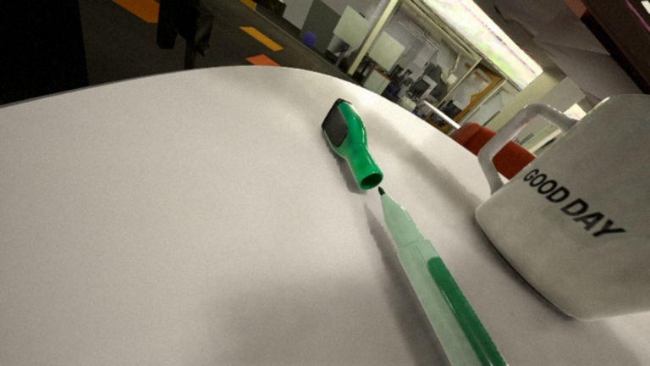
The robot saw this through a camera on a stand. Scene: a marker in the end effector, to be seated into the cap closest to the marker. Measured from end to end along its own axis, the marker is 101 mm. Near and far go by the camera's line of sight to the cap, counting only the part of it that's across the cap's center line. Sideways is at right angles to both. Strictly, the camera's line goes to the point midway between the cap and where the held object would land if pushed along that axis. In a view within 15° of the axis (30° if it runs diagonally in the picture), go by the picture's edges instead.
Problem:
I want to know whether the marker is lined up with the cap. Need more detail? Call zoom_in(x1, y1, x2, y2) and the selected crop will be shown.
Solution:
zoom_in(300, 140, 430, 270)
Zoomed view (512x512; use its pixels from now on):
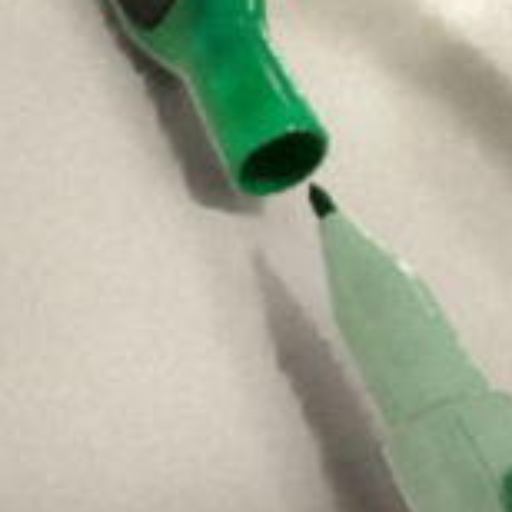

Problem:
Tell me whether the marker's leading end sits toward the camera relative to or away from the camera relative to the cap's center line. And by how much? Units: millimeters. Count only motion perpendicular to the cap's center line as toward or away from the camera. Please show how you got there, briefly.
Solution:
Leading end at [308, 180], cap at [281, 163]
Gap along the axis ≈ 3.8 mm
Pushed straight in, it lands at [292, 150]
Its miss has a component of 6.0 px toward the camera
Scale that way ≈ 5.63 px/mm
Offset = 6.0 / 5.63 = 1.1 mm
So: toward, 1.1 mm

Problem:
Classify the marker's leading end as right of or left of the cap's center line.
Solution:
right
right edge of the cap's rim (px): [322, 141]
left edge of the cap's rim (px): [240, 184]
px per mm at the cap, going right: 10.3
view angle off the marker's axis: 57°
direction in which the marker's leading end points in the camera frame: [-0.25, -0.73, 0.63]
